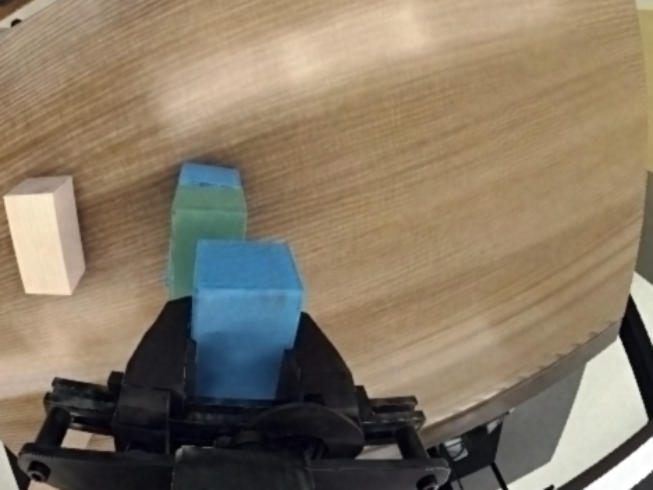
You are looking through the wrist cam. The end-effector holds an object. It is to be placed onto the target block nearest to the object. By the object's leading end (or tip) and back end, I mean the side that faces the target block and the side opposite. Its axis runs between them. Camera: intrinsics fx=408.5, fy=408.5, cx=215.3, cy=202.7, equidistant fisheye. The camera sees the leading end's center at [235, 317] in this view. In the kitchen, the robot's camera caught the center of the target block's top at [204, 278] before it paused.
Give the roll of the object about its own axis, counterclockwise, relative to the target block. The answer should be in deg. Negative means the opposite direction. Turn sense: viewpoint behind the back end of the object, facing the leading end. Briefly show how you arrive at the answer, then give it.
Across its leading end, its midline runs from [194, 314] to [276, 319]
Matched to the target block, that would run from [194, 314] to [276, 319]
So it's rolled about 0°
=> 0
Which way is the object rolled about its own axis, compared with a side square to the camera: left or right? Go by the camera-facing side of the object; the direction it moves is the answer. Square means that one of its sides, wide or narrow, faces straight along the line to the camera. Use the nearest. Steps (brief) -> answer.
Across its leading end, its midline runs from [194, 314] to [276, 319]
Square to the camera, that would run from [194, 317] to [276, 315]
So it's rolled about 6° right
=> right
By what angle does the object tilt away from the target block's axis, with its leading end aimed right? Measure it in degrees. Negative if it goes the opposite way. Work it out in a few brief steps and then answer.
Leading end at [235, 317]
20 mm back along its center line: [236, 354]
If it were straight, that would be at [236, 355]
The difference has a component of 0.3 px left
At about 3.18 px/mm, that's 0.3 / 3.18 = 0.1 mm
Its back end leans asin(0.1 / 20) = 0° that way
=> 0
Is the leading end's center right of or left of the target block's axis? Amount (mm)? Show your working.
Leading end at [235, 317], target block at [204, 278]
Gap along the axis ≈ 29.5 mm
Pushed straight on, it lands at [234, 274]
Its miss has a component of 29.0 px right
Scale that way ≈ 2.39 px/mm
Offset = 29.0 / 2.39 = 12.1 mm
=> right, 12.1 mm
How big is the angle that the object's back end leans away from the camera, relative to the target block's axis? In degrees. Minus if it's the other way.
0
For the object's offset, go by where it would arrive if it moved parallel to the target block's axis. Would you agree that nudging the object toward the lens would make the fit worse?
Yes
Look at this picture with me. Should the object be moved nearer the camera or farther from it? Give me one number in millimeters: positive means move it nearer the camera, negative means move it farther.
-2.6 mm
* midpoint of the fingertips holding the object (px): [236, 331]
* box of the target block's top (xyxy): [168, 207, 248, 337]
